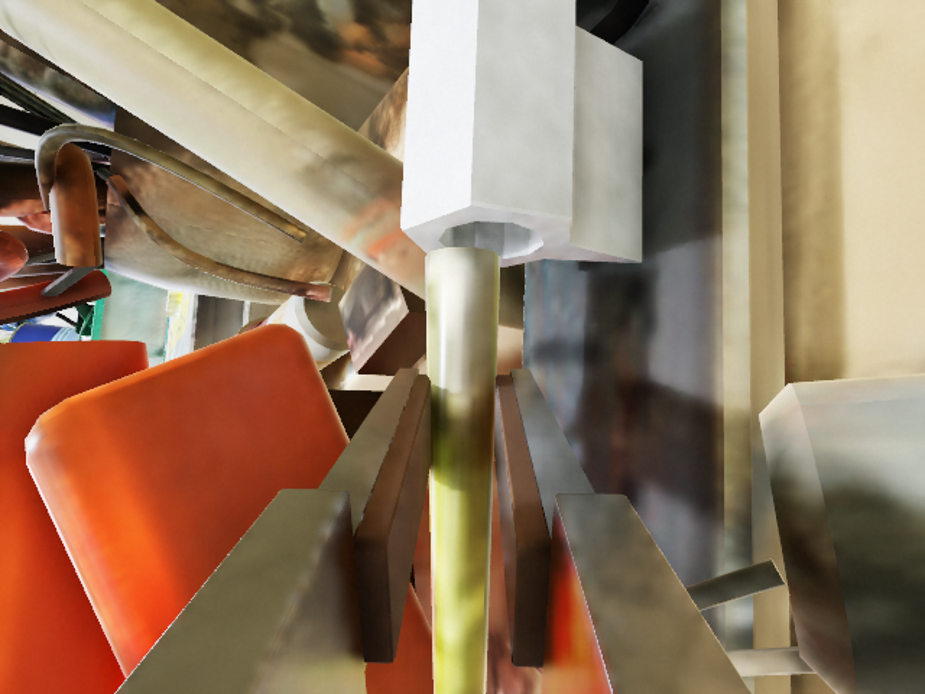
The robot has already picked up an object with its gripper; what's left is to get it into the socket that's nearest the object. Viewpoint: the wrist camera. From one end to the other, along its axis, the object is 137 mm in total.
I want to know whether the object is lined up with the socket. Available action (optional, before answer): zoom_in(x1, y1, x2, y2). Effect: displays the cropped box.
zoom_in(230, 50, 720, 540)
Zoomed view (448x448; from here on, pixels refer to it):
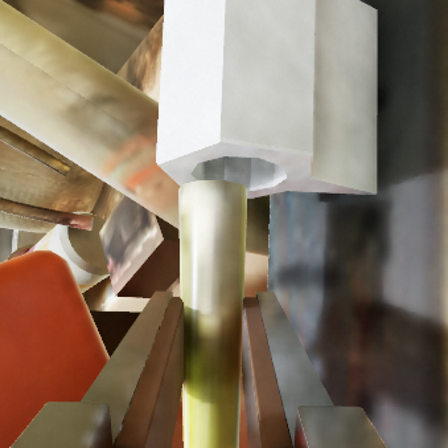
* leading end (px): (213, 189)
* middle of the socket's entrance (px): (238, 175)
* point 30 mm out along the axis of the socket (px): (233, 325)
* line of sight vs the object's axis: 77 deg
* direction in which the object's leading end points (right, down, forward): [0.01, -1.00, 0.03]
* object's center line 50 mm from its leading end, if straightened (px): (202, 437)
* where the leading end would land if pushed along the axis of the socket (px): (213, 179)
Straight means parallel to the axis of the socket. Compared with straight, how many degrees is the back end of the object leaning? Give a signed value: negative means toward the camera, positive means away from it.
+4°
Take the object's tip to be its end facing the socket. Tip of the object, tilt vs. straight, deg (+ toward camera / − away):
4°
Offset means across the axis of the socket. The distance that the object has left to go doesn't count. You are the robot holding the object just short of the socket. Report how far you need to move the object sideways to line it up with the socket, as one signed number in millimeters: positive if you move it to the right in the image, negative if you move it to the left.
+5.2 mm
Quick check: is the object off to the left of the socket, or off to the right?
It's off to the left.
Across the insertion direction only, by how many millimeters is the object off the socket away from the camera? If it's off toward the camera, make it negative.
+2.6 mm
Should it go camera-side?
Yes.
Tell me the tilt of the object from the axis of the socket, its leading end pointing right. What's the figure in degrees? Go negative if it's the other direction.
-2
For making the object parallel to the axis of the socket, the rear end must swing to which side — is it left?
yes
